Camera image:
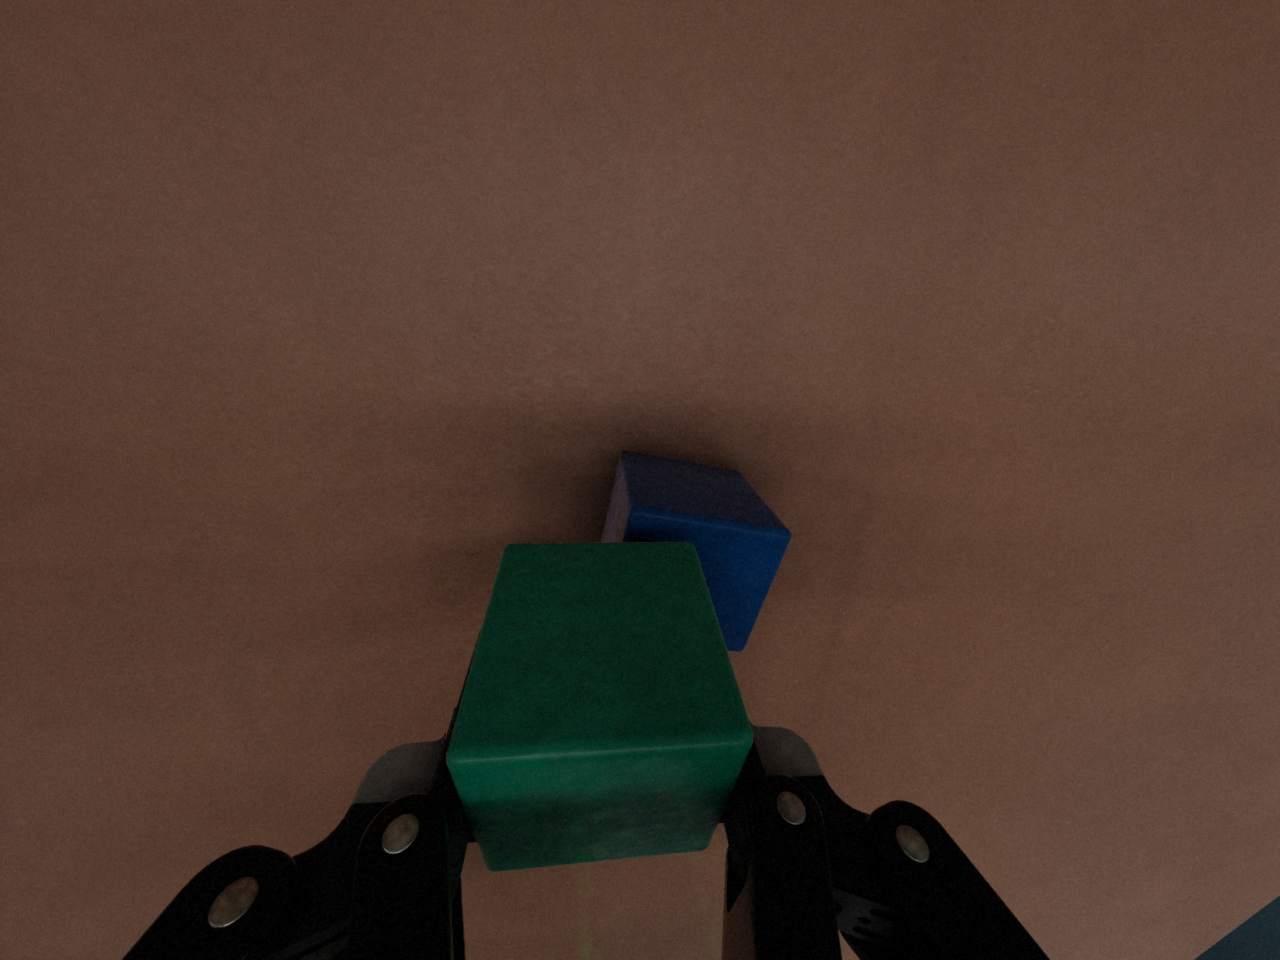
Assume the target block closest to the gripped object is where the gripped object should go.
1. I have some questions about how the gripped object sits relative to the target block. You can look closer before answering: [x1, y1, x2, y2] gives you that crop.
[340, 370, 900, 930]
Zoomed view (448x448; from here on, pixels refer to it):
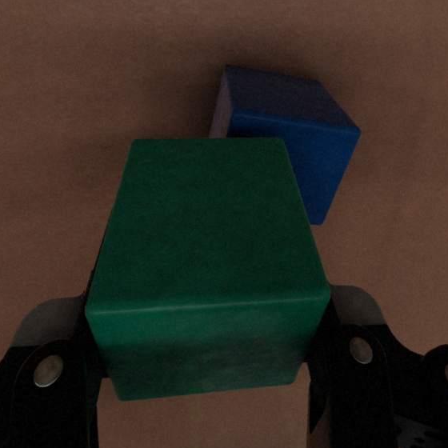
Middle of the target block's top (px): (283, 175)
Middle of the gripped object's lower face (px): (208, 187)
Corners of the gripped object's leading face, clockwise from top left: (131, 136), (283, 134), (266, 226), (144, 231)
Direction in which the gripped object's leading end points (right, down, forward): [-0.09, -0.53, 0.84]
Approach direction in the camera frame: [-0.10, -0.40, 0.91]
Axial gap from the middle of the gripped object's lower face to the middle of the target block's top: 4.2 mm
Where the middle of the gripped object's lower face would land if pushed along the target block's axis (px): (208, 179)

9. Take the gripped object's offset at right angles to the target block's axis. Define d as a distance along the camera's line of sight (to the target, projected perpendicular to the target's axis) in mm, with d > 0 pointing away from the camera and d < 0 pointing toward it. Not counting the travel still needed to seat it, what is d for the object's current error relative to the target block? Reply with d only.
-4.8

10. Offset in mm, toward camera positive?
4.8 mm

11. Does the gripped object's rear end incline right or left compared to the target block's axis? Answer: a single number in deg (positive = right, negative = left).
-1

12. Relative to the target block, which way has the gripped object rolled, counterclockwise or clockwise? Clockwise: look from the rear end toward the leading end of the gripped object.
Counterclockwise

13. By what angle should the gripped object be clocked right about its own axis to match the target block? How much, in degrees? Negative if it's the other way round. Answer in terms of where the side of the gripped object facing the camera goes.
10

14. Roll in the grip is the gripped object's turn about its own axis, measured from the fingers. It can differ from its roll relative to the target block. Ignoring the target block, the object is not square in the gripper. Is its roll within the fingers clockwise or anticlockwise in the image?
Anticlockwise

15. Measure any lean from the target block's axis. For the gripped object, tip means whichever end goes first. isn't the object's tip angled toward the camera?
yes

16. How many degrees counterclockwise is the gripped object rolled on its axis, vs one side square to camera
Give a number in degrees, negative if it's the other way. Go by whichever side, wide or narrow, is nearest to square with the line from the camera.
-2
